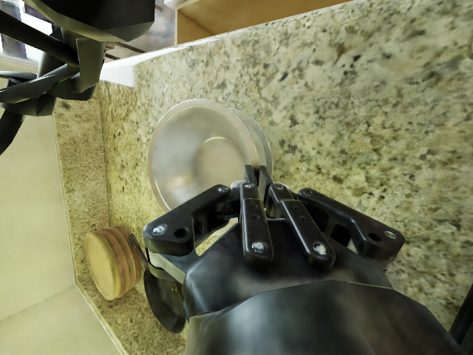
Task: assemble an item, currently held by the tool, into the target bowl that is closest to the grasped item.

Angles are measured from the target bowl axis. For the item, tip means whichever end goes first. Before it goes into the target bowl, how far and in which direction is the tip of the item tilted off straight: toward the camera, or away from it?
9° away from the camera
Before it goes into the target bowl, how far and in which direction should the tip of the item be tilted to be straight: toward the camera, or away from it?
9° toward the camera
